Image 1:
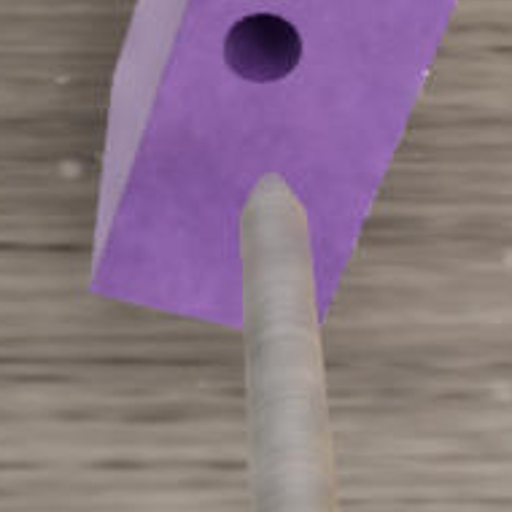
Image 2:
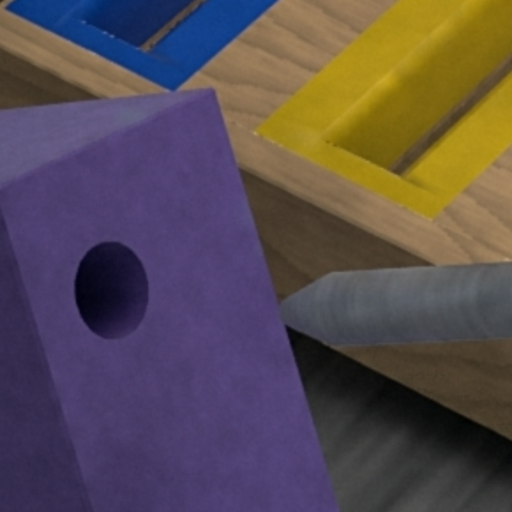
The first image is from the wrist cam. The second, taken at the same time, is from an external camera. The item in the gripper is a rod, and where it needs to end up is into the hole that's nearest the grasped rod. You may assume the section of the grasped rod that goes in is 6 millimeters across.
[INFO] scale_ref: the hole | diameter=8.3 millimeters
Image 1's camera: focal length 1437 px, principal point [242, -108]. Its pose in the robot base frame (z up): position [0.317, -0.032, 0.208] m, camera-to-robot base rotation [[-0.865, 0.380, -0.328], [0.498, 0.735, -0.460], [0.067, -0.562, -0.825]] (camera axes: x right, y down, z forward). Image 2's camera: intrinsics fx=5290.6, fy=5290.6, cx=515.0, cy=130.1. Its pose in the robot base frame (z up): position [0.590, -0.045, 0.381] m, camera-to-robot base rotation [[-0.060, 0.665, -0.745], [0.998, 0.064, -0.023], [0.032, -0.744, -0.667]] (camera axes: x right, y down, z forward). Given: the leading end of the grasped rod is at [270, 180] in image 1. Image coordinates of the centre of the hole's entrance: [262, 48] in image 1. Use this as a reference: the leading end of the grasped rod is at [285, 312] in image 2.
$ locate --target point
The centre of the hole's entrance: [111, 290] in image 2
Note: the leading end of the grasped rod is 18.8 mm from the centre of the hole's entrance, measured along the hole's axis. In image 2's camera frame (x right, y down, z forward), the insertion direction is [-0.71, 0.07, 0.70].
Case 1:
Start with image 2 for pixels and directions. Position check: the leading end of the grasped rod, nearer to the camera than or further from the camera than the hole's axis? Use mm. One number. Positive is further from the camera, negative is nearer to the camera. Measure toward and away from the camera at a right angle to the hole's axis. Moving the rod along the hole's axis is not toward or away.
2.0
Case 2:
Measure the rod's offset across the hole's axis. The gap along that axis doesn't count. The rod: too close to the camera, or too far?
Too far
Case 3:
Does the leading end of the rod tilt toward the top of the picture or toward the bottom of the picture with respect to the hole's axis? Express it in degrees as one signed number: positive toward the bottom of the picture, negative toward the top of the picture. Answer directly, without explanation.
0
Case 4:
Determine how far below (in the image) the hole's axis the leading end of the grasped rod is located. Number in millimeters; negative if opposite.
2.7
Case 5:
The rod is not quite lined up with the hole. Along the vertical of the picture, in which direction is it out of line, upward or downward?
Downward
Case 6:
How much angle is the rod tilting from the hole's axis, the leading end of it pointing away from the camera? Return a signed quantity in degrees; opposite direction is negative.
0
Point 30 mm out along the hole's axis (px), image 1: [275, 223]
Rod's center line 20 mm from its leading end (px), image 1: [281, 326]
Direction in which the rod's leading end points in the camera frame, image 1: [-0.03, -0.40, 0.92]
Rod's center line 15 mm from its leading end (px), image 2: [416, 305]
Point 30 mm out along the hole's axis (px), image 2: [361, 272]
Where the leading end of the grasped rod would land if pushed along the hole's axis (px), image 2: [131, 322]
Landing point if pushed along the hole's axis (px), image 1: [262, 76]
